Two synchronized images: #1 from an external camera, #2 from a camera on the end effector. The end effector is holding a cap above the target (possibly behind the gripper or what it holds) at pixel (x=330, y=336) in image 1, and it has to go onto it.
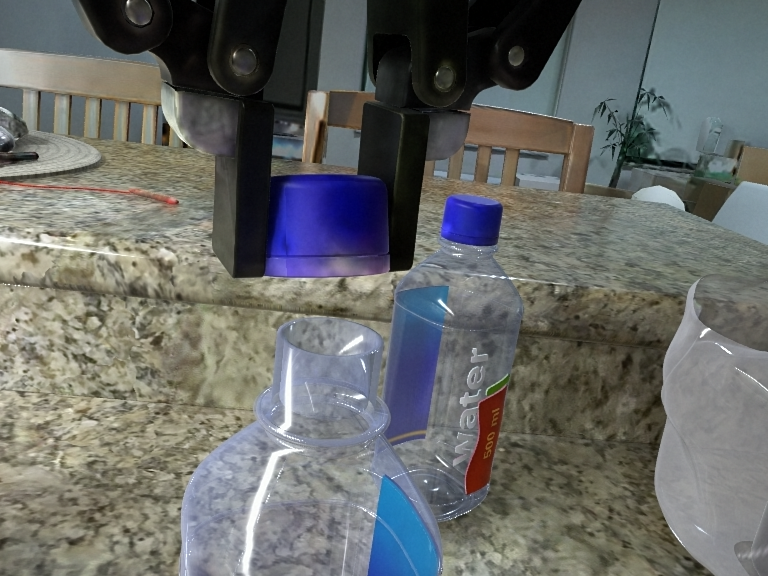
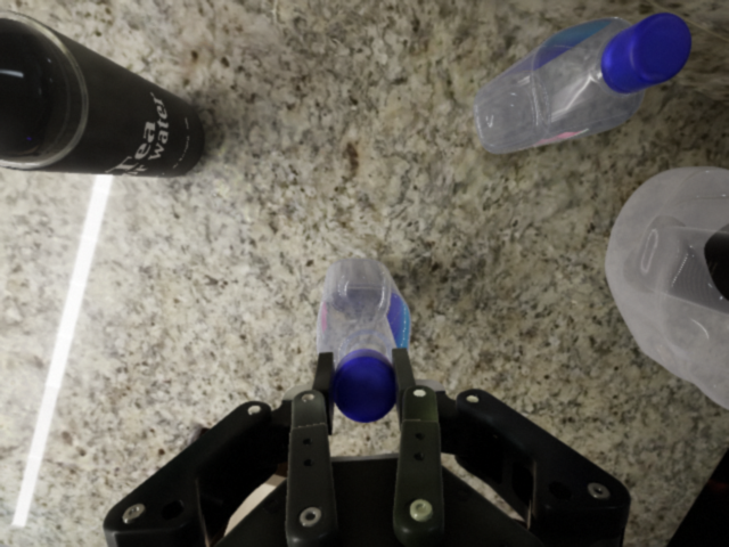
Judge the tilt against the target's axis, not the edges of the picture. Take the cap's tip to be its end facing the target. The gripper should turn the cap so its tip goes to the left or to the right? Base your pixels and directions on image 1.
So the tip goes to the left.
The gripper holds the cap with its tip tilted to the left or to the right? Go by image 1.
The tip is tilted to the right.
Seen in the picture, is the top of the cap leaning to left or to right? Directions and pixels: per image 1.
left
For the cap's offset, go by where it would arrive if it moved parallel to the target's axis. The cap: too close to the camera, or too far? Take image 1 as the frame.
Too far
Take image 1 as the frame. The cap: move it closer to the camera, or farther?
Closer
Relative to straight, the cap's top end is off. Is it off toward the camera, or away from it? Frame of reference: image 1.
away
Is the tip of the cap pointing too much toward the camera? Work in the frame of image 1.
Yes
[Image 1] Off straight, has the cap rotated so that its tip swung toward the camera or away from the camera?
Toward the camera
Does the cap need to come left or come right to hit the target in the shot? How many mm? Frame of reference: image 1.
Right, 3.4 mm
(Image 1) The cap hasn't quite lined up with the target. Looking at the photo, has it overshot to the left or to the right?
It has overshot to the left.
